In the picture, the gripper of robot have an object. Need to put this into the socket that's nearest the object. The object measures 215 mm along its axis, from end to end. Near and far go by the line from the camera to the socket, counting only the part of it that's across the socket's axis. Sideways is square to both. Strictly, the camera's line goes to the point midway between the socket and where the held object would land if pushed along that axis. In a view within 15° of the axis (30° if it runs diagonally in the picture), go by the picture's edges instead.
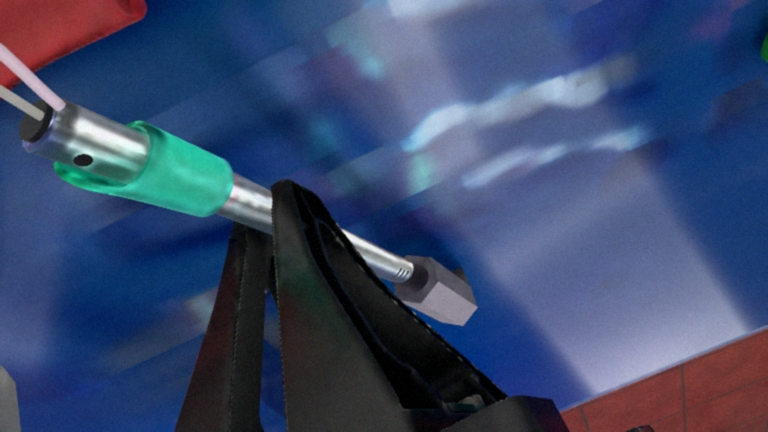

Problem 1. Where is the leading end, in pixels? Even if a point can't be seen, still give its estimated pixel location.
(402, 271)
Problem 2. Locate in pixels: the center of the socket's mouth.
(413, 278)
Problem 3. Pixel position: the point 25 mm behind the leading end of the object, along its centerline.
(368, 257)
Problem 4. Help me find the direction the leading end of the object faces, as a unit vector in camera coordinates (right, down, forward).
[0.48, 0.27, 0.83]
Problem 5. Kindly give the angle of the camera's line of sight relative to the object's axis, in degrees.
29.3 degrees
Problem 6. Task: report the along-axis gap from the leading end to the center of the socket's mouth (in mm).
7.1 mm
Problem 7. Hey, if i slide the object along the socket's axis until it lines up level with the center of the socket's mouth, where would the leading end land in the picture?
(410, 276)
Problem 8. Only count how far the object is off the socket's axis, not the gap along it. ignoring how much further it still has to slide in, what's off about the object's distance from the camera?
it's too far
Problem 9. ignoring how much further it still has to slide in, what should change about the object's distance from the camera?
make it closer
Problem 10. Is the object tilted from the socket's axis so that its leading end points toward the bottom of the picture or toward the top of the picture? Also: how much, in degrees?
Up, 4.3 degrees
